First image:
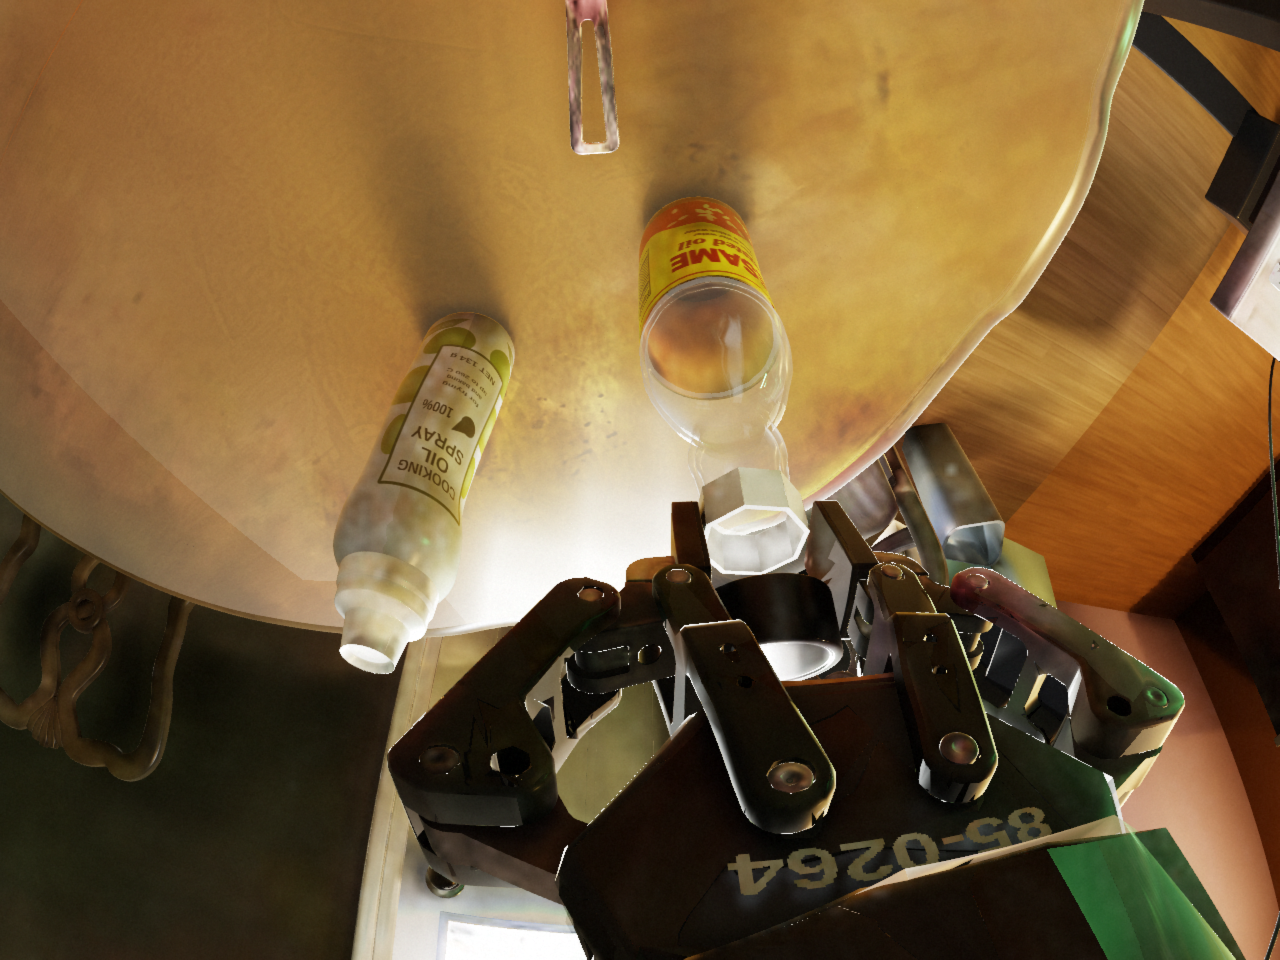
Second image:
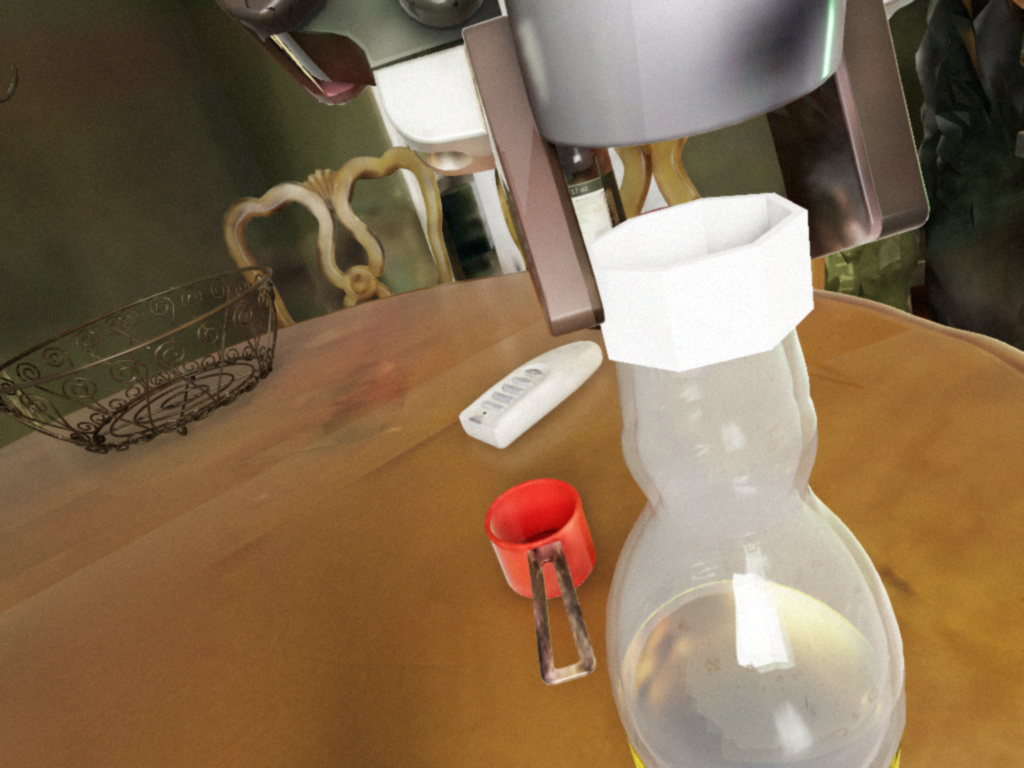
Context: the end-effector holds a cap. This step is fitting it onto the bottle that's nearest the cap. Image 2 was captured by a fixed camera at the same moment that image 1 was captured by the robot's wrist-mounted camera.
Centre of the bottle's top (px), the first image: (754,542)
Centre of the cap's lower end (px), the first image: (763,603)
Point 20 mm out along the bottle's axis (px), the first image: (764,604)
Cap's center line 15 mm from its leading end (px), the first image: (770,659)
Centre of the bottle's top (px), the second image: (684,229)
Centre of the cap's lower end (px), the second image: (676,93)
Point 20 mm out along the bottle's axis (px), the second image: (658,73)
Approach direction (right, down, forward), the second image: [0.29, 0.85, 0.44]
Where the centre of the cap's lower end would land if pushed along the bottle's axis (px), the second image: (697,233)
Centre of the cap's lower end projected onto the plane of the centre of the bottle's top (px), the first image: (755,550)
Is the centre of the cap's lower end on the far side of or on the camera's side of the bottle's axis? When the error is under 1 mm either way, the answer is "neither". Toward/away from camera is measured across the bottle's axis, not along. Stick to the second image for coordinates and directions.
Camera's side
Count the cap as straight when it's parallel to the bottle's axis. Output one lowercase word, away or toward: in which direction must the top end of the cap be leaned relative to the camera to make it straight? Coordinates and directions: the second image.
away
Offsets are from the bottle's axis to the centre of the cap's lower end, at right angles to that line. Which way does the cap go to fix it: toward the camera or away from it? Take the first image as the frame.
Toward the camera, 4 mm.
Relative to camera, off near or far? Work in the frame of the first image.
Far
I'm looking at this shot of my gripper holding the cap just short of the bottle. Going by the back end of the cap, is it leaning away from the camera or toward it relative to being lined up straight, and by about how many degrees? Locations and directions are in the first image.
Away from the camera, 9°
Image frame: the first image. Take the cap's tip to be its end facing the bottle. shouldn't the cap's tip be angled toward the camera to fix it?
no
